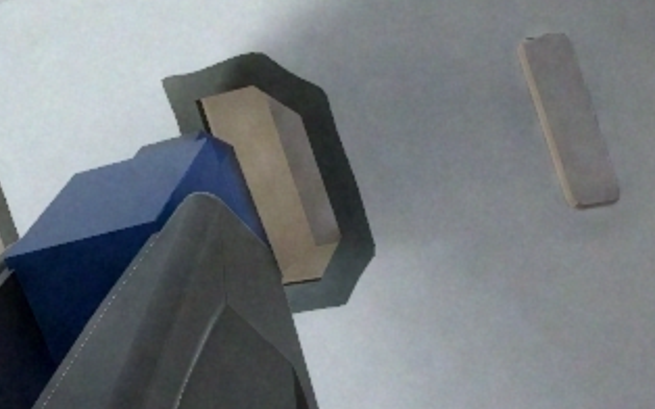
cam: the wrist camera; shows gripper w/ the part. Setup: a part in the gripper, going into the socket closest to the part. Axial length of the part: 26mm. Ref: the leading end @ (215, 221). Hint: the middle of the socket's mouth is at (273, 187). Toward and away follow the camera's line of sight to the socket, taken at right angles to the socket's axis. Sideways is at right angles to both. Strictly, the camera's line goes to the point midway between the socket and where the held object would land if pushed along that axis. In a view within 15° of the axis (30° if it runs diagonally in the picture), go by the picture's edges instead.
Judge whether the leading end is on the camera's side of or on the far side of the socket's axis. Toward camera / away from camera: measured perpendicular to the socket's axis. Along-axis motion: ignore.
Far side

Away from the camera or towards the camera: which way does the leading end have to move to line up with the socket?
Towards

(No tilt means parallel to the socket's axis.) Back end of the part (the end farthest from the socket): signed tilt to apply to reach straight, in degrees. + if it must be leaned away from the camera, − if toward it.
11°

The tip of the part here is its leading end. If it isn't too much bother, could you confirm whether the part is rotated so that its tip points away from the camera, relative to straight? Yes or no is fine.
Yes

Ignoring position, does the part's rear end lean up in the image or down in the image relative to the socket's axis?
Down

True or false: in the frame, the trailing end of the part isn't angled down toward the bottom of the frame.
False

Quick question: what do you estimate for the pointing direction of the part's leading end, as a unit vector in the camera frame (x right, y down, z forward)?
[0.33, -0.31, 0.89]

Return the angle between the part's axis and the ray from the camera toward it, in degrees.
28°

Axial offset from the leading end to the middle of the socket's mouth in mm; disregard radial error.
7 mm

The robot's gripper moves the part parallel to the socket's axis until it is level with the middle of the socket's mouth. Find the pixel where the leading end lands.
(255, 195)

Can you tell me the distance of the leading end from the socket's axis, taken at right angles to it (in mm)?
2 mm
